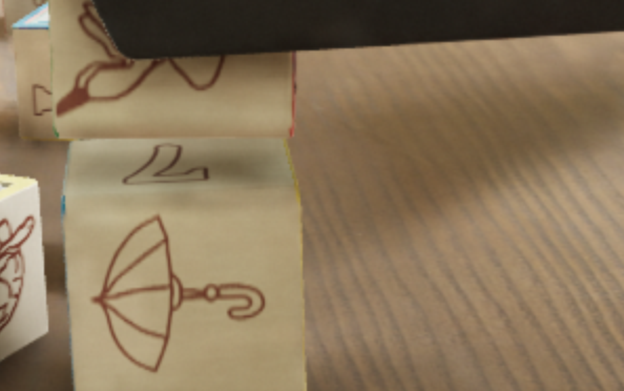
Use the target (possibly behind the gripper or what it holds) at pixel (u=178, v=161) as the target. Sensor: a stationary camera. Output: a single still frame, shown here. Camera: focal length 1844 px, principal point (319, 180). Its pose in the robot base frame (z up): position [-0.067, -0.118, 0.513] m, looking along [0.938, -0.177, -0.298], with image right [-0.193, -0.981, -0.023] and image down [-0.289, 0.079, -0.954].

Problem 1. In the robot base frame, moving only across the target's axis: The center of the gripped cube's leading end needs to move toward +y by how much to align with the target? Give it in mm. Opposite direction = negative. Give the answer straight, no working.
0.4
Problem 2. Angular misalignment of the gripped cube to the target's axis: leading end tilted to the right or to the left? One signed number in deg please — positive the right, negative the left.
-2
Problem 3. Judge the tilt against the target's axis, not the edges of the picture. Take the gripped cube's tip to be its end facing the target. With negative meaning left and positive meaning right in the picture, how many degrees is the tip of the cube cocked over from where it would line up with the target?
-2°
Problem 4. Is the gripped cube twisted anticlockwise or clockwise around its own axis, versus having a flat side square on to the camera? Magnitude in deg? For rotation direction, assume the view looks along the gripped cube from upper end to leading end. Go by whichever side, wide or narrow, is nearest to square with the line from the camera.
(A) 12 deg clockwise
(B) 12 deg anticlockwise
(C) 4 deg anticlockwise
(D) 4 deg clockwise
D
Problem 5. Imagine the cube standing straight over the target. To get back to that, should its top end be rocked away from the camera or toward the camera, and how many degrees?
Toward the camera, 4 degrees.
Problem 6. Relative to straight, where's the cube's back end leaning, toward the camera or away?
It's leaning away from the camera.
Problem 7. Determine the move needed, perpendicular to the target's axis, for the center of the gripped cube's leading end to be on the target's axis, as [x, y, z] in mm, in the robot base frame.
[2.5, 0.4, 0.0]
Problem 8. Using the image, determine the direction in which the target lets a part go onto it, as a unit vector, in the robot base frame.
[0.00, 0.00, -1.00]
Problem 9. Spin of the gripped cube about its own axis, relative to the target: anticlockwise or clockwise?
Clockwise
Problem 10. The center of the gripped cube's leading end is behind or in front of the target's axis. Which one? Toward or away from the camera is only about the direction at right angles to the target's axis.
In front
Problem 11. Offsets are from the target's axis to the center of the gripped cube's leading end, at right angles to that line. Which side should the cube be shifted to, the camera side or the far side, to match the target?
The far side, 2.5 mm.
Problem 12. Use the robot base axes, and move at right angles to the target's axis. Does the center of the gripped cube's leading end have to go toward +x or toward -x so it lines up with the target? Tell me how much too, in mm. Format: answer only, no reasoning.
2.5 mm +x
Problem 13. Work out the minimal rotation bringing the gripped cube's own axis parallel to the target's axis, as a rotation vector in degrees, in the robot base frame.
[-2, -3, 0]
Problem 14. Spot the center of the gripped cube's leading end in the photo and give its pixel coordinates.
(181, 118)
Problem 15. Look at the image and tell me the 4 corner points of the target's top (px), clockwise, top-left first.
(68, 137), (284, 126), (301, 188), (59, 200)
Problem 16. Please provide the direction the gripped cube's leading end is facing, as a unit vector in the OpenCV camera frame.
[0.00, 0.97, 0.24]
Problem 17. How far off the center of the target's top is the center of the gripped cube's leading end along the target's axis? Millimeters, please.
6.6 mm
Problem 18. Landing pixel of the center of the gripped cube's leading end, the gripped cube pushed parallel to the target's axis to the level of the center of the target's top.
(184, 166)
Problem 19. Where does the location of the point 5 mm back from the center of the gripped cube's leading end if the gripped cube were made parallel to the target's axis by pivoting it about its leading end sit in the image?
(180, 81)
